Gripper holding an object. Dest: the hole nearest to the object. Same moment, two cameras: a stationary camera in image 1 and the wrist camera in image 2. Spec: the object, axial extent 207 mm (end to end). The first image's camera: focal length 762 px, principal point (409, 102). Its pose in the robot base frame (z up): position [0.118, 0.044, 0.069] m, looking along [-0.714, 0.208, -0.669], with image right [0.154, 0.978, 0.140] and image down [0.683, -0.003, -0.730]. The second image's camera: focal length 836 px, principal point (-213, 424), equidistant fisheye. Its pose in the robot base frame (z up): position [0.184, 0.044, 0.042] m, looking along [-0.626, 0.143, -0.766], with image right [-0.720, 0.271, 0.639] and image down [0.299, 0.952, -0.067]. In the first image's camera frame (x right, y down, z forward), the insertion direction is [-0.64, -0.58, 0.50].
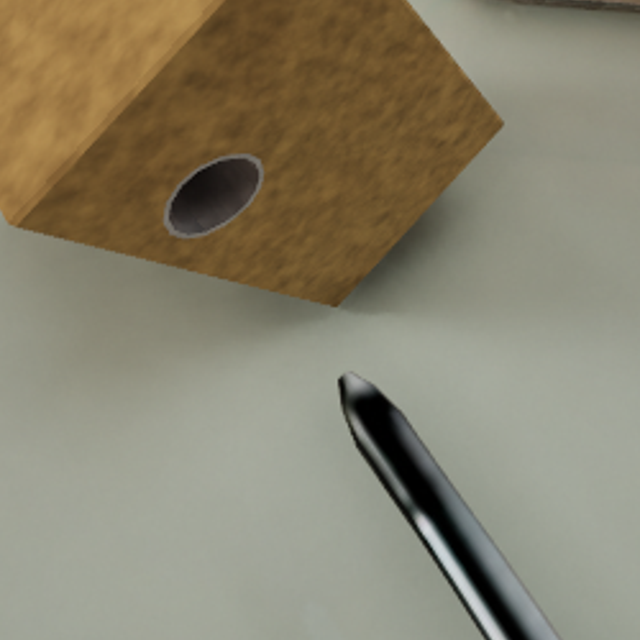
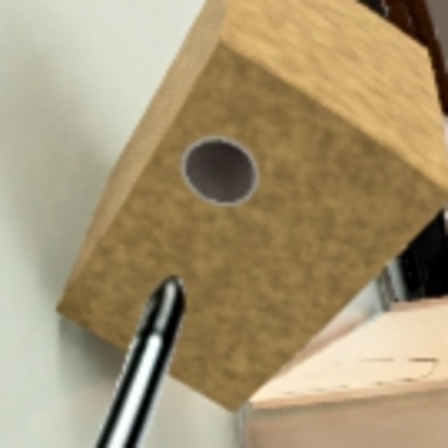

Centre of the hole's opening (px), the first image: (215, 195)
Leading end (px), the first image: (344, 376)
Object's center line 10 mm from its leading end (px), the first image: (402, 467)
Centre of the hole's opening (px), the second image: (220, 172)
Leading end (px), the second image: (174, 279)
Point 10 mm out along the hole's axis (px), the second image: (212, 212)
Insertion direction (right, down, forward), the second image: [0.47, -0.75, 0.46]
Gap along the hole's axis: 2.34 cm
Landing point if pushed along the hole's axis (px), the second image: (200, 177)
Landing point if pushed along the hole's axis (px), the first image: (217, 214)
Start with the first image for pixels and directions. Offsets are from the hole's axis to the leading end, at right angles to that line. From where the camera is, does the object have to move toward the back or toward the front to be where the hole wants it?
front
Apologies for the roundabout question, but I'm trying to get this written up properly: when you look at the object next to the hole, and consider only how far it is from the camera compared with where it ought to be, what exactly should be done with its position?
Move it closer to the camera
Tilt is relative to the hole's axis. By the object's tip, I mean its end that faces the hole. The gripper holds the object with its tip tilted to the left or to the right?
The tip is tilted to the right.
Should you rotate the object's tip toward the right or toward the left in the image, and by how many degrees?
Toward the left, 5°
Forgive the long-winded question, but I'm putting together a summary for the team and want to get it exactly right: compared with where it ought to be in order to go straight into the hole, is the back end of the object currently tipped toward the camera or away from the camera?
Toward
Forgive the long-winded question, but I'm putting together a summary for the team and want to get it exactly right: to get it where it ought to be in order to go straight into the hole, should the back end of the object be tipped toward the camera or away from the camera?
Away
